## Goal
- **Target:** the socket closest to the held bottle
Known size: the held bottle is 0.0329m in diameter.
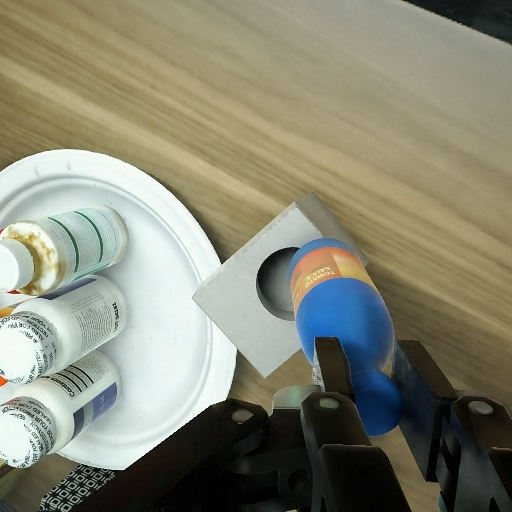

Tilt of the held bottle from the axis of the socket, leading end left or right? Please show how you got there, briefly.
Leading end at x=325, y=272
50 mm back along its center line: x=341, y=319
If it were straight, that would be at x=336, y=296
The difference has a component of 5.8 px right
At about 2.82 px/mm, that's 5.8 / 2.82 = 2.1 mm
Its tail end leans asin(2.1 / 50) = 2° that way, so its leading end points left
So: Left
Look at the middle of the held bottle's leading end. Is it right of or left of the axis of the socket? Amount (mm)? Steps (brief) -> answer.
Leading end at x=325, y=272, socket at x=293, y=284
Gap along the axis ≈ 4.9 mm
Pushed straight in, it lands at x=324, y=270
Its miss has a component of 30.5 px right
Scale that way ≈ 2.24 px/mm
Offset = 30.5 / 2.24 = 13.6 mm
So: 13.6 mm right
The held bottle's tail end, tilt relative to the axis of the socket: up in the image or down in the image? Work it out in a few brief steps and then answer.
Leading end at x=325, y=272
50 mm back along its center line: x=341, y=319
If it were straight, that would be at x=336, y=296
The difference has a component of 23.2 px down in the image
At about 2.74 px/mm, that's 23.2 / 2.74 = 8.5 mm
Its tail end leans asin(8.5 / 50) = 10° that way, so its leading end points up in the image
So: Down
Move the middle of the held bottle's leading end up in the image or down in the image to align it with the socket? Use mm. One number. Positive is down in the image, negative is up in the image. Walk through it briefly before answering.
Leading end at x=325, y=272, socket at x=293, y=284
Gap along the axis ≈ 4.9 mm
Pushed straight in, it lands at x=324, y=270
Its miss has a component of 13.8 px up in the image
Scale that way ≈ 2.2 px/mm
Offset = 13.8 / 2.2 = 6.3 mm
So: 6.3
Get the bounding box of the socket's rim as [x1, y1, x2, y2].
[255, 247, 331, 321]
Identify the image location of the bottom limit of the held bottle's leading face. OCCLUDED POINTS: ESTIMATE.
x=323, y=307
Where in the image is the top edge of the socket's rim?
x=293, y=246
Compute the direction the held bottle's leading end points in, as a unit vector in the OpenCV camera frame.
[-0.01, -0.31, 0.95]
